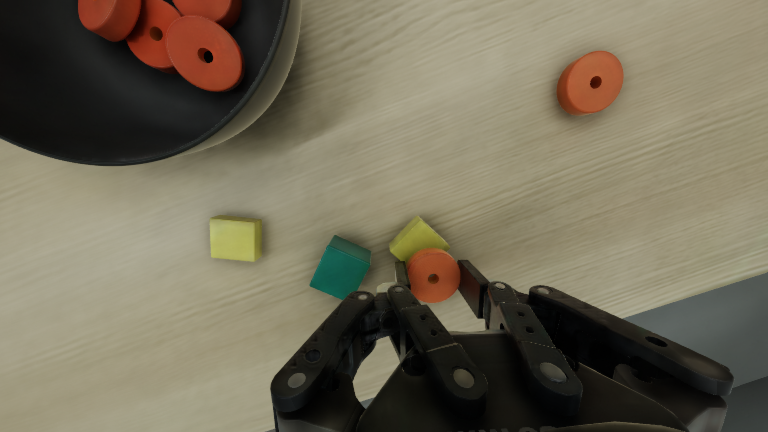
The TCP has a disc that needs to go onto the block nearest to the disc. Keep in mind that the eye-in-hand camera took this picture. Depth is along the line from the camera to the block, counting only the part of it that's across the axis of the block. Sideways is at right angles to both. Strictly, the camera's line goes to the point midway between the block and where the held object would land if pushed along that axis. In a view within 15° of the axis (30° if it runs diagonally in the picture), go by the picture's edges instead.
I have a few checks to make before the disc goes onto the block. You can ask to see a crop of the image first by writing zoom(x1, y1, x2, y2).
zoom(380, 190, 530, 340)
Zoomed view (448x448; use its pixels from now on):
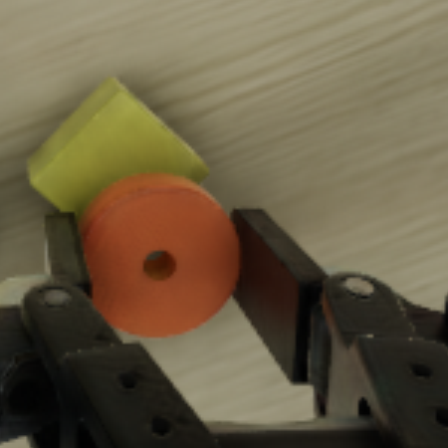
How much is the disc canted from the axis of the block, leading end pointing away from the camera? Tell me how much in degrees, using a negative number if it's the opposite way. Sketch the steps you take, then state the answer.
Leading end at (150, 245)
10 mm back along its center line: (160, 264)
If it were straight, that would be at (160, 265)
The difference has a component of 0.9 px nearer to the camera
At about 4.08 px/mm, that's 0.9 / 4.08 = 0.2 mm
Its tail end leans asin(0.2 / 10) = 1° that way, so its leading end points further from the camera
Answer: 1
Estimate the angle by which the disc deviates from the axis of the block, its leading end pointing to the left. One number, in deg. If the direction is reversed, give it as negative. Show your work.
Leading end at (150, 245)
10 mm back along its center line: (160, 264)
If it were straight, that would be at (160, 265)
The difference has a component of 0.5 px to the right
At about 4.5 px/mm, that's 0.5 / 4.5 = 0.1 mm
Its tail end leans asin(0.1 / 10) = 1° that way, so its leading end points to the left
Answer: 1
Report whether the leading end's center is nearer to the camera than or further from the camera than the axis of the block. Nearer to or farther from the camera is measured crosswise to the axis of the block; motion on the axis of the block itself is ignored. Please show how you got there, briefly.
Leading end at (150, 245), block at (120, 178)
Gap along the axis ≈ 3.6 mm
Pushed straight on, it lands at (147, 238)
Its miss has a component of 65.2 px further from the camera
Scale that way ≈ 3.88 px/mm
Offset = 65.2 / 3.88 = 16.8 mm
Answer: further
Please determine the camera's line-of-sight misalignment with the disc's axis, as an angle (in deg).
27
